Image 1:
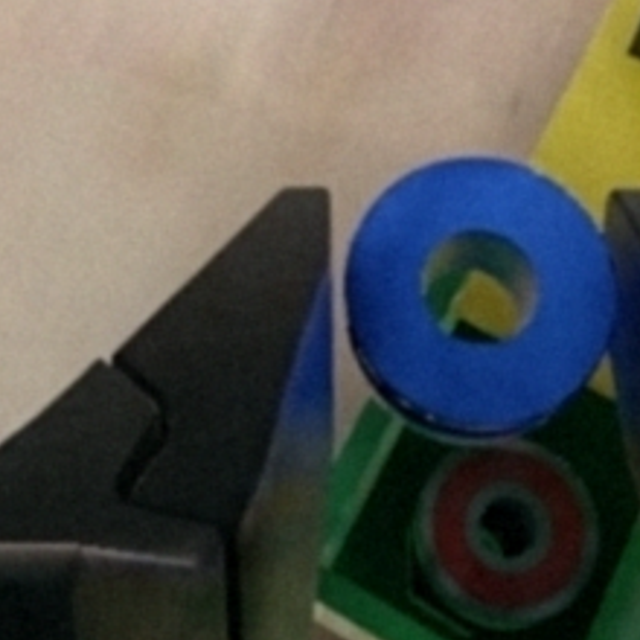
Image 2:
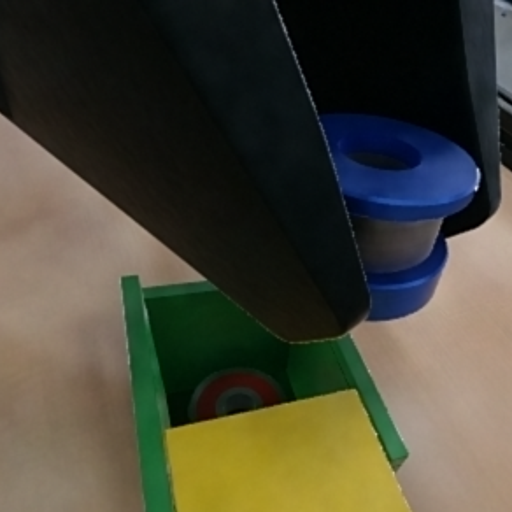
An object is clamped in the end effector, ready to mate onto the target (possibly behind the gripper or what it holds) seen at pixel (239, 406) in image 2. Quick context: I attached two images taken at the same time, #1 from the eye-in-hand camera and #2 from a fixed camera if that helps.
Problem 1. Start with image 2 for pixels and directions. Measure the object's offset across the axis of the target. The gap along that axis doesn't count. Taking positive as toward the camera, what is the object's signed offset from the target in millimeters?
+1.2 mm
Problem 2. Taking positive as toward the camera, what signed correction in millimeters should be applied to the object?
-1.2 mm
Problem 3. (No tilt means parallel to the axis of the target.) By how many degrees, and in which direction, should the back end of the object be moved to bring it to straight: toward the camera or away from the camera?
4°, toward the camera
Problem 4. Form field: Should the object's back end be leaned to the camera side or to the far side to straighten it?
The back end should be leaned 4° to the camera side.
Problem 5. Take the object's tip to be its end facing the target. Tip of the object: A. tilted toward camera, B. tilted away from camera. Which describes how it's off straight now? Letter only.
A
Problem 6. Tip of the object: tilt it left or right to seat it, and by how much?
Left by 3°
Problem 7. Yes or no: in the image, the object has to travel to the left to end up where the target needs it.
Yes
